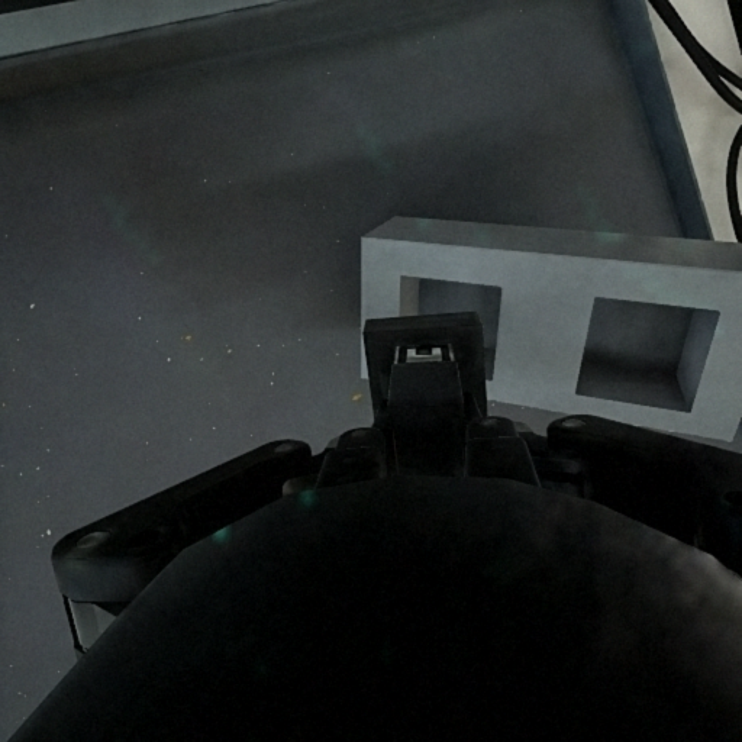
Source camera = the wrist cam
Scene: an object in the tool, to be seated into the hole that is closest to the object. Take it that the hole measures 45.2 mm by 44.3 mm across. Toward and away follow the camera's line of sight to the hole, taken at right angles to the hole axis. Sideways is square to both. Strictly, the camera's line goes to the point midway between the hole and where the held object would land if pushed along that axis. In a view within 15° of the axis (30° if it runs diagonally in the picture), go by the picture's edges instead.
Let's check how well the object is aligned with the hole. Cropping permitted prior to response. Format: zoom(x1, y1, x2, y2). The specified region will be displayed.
zoom(310, 170, 650, 510)
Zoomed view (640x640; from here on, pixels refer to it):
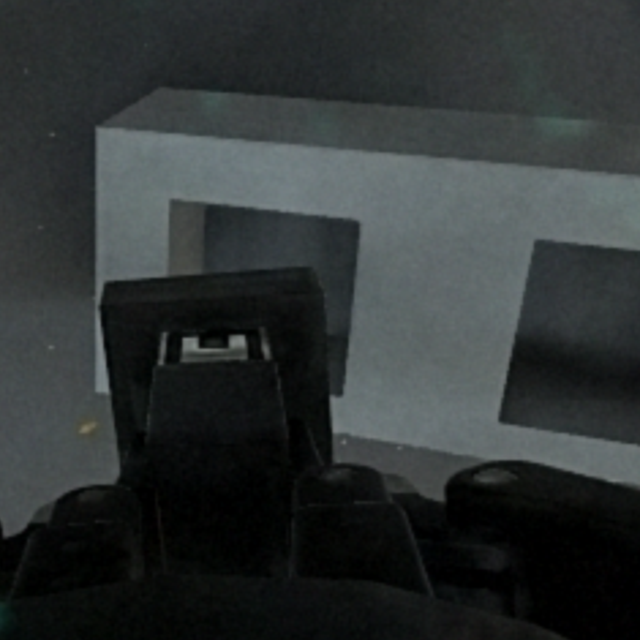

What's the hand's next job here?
Swing the object's tail end 12° left and 7° farther from the camera, pivoting on its leading end. Roll it 8° clockwise, as seen from its tail end. Then slide it straight in.

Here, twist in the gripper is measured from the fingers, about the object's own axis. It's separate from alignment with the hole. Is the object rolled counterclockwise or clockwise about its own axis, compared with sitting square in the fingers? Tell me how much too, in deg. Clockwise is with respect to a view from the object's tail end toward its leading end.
1° clockwise

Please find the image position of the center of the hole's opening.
[257, 299]

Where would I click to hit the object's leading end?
[219, 368]

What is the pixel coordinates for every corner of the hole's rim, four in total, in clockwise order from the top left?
[169, 198], [365, 220], [342, 397], [163, 368]

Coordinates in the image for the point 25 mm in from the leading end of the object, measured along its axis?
[219, 426]

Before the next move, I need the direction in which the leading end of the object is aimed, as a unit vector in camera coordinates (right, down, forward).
[0.09, -0.43, 0.90]

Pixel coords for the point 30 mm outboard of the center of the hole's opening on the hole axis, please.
[228, 350]

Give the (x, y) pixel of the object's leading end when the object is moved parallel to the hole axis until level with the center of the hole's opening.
[258, 298]

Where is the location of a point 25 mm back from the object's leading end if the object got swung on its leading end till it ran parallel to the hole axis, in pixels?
[186, 426]
